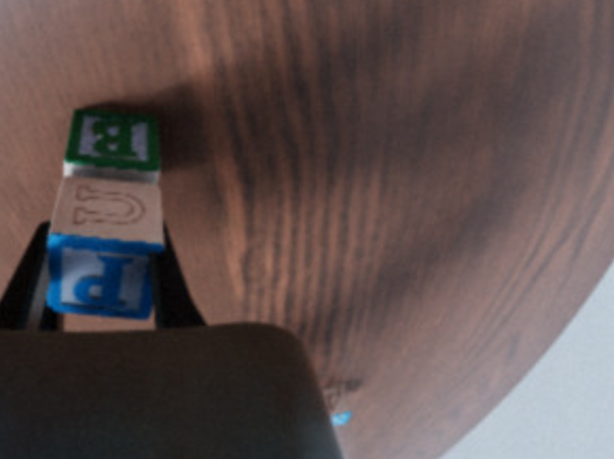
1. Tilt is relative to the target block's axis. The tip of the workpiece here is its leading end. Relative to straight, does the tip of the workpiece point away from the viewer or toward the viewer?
away

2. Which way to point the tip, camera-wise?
Toward the camera.

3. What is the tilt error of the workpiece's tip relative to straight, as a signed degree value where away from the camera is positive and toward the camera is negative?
+10°

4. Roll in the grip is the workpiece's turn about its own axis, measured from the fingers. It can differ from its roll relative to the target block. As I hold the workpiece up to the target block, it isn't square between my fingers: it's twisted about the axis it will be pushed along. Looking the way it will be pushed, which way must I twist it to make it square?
Counterclockwise

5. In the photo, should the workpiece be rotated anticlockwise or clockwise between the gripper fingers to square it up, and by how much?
It should be rotated 11° anticlockwise between the fingers.

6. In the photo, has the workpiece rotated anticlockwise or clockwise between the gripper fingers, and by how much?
It has rotated 11° clockwise between the fingers.

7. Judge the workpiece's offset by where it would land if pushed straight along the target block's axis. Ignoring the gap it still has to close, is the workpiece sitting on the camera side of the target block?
No
